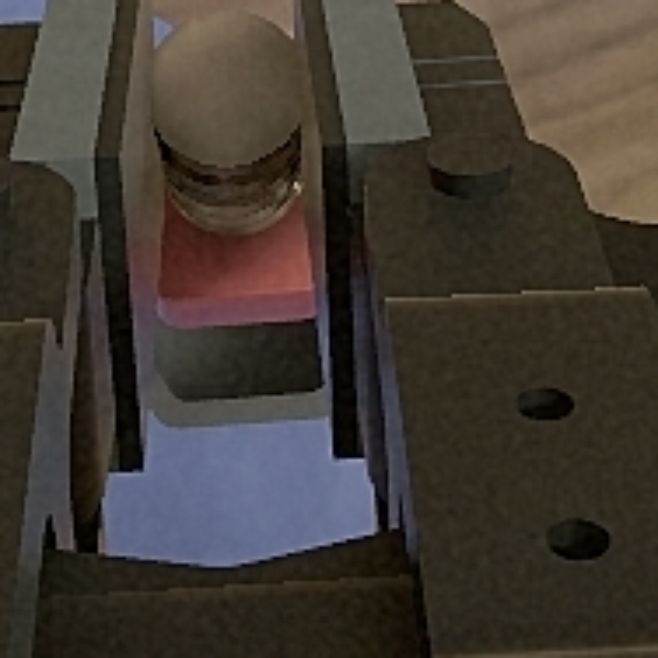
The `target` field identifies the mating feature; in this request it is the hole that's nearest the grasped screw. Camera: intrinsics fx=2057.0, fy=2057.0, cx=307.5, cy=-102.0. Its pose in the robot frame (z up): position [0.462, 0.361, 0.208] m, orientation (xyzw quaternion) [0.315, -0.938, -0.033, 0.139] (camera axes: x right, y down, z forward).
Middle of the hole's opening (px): [241, 275]
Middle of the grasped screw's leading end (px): [236, 202]
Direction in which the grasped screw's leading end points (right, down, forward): [-0.01, 0.40, 0.92]
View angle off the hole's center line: 14°
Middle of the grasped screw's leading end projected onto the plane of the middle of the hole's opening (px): [242, 256]
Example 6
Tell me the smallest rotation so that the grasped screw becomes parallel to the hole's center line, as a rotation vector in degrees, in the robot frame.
[0, 1, 0]
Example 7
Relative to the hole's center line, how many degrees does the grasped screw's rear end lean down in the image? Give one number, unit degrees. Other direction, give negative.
1
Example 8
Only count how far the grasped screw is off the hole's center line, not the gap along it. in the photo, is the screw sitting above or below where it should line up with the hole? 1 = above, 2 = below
1
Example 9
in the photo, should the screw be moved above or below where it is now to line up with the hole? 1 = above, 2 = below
2
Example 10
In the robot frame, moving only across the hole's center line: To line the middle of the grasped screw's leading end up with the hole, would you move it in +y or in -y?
+y
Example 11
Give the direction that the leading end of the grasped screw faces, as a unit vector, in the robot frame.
[-0.48, 0.30, -0.82]
